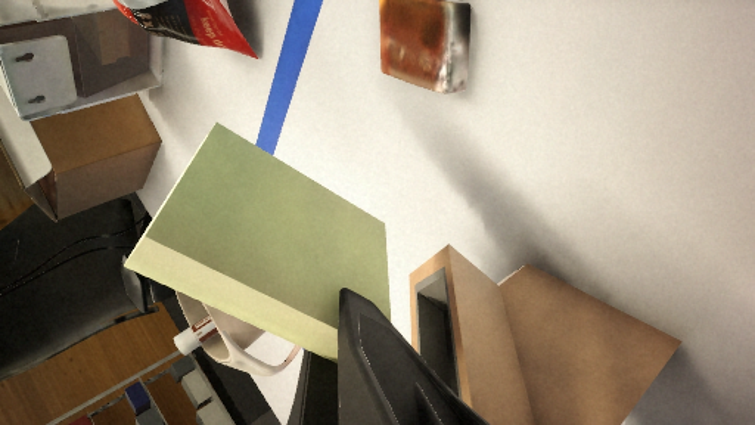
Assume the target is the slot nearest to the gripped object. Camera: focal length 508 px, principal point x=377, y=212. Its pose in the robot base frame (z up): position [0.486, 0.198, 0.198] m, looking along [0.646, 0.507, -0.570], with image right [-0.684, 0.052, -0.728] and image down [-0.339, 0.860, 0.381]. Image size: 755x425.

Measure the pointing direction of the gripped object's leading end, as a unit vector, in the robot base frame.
[-0.48, 0.67, -0.57]
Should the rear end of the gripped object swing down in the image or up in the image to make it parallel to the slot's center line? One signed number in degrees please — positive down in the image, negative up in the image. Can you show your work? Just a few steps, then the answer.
Leading end at x=376, y=288
50 mm back along its center line: x=260, y=218
If it were straight, that would be at x=267, y=208
The difference has a component of 12.2 px down in the image
At about 3.02 px/mm, that's 12.2 / 3.02 = 4.0 mm
Its rear end leans asin(4.0 / 50) = 5° that way, so its leading end points up in the image
=> -5
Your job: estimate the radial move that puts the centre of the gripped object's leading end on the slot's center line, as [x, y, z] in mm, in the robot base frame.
[-2.7, 1.4, 4.5]
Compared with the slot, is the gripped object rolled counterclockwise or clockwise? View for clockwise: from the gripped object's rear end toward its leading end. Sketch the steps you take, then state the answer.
Across its leading end, its midline runs from x=364, y=300 to x=388, y=277
Matched to the slot, that would run from x=364, y=299 to x=388, y=277
So it's rolled about 2° counterclockwise
=> counterclockwise
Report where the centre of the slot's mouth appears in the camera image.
x=435, y=346
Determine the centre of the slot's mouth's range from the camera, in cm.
20.4 cm
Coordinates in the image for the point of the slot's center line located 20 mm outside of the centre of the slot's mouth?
x=398, y=320
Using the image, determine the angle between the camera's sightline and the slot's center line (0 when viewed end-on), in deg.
55 degrees
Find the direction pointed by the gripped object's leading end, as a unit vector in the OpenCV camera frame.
[0.77, 0.53, 0.36]
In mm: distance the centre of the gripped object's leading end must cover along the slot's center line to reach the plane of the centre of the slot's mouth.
33.3 mm
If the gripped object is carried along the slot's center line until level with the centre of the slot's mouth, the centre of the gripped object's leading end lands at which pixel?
x=438, y=334
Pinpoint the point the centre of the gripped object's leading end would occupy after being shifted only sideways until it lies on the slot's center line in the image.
x=372, y=301
